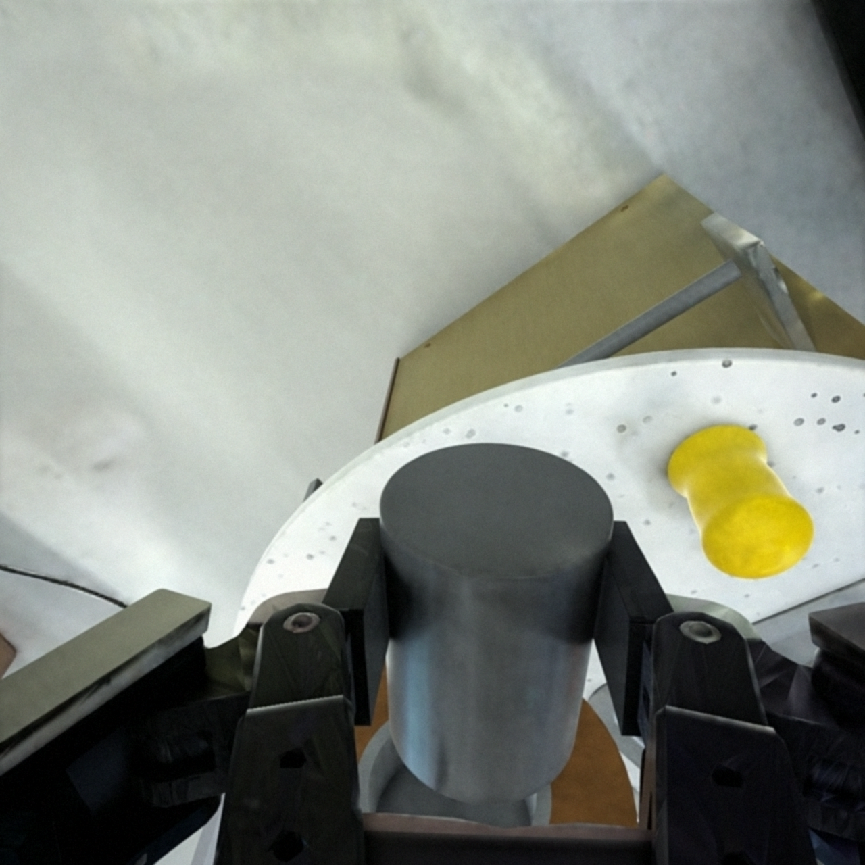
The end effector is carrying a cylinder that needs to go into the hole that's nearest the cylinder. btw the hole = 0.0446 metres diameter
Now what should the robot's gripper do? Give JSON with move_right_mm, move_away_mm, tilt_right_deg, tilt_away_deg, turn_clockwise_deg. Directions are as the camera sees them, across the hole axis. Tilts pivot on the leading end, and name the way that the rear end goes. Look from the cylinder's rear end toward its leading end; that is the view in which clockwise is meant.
{"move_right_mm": -7.2, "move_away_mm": 0.7, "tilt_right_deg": -1, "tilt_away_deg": -5, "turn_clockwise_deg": 0}
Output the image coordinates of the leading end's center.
(481, 714)
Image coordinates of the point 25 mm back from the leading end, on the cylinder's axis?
(485, 637)
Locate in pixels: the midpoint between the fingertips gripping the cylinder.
(489, 557)
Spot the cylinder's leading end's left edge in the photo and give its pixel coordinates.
(389, 709)
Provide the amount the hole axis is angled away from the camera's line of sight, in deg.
27.3
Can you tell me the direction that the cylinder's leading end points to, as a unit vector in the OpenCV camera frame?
[0.00, 0.88, 0.48]
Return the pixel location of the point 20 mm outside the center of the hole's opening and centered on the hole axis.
(451, 743)
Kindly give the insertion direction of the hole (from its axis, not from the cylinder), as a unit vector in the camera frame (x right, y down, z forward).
[0.02, 0.84, 0.55]
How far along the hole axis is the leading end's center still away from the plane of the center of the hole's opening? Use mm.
33.6 mm
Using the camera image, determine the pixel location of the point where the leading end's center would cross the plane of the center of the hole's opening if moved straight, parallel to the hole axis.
(478, 789)
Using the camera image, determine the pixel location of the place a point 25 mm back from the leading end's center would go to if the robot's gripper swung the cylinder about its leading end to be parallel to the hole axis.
(483, 645)
